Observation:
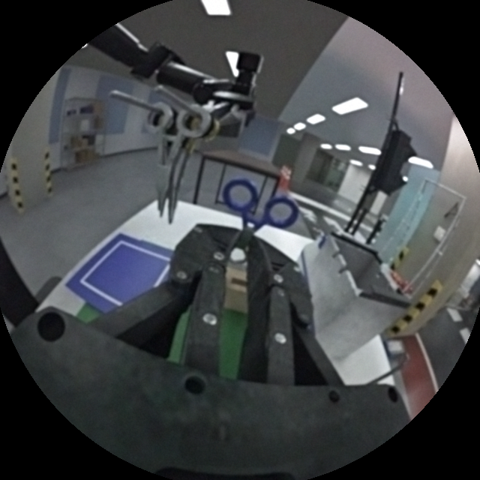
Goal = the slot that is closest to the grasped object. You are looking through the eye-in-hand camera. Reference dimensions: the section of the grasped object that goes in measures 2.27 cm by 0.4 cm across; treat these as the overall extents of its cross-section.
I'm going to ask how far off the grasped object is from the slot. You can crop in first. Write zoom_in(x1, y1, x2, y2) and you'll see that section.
zoom_in(160, 180, 320, 340)
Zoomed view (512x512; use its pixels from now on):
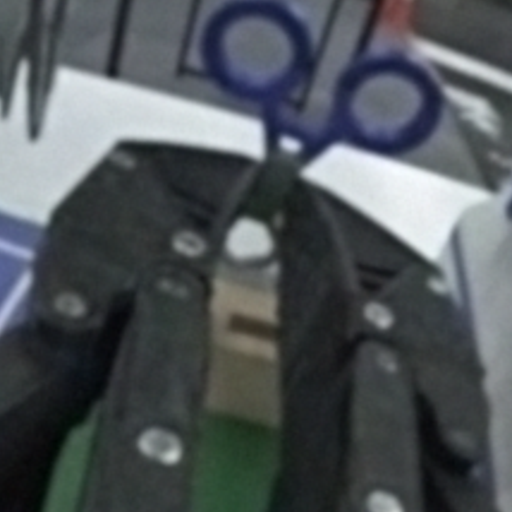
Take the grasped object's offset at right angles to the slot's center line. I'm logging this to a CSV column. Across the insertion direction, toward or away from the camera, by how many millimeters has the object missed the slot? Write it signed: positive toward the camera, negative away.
-7.7
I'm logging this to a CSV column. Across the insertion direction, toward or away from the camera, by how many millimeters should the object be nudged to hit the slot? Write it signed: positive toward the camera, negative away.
7.7
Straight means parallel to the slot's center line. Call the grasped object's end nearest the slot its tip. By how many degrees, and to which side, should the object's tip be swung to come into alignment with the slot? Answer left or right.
6 degrees, right
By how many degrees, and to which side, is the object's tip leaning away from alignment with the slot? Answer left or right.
6 degrees, left
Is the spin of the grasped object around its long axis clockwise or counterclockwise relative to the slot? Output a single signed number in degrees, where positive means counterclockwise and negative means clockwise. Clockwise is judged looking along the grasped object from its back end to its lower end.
-1
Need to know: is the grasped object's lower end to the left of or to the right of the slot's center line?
Left
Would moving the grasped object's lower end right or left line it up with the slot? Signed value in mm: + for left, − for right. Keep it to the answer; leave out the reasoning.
-18.0
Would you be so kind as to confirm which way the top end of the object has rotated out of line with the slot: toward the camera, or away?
Toward
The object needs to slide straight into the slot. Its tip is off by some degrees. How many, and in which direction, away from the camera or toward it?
4 degrees, away from the camera.
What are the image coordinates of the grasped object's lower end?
(233, 266)
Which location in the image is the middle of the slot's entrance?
(270, 331)
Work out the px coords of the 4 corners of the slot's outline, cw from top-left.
(230, 310), (312, 333), (311, 352), (226, 330)
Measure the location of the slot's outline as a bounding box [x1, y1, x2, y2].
[226, 310, 312, 352]
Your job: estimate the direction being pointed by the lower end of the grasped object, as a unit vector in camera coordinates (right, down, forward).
[-0.34, 0.73, 0.59]
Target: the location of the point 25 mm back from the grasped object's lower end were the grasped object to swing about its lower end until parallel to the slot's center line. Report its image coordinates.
(254, 201)
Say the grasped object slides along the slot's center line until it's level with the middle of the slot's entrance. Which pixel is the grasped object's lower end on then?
(223, 296)
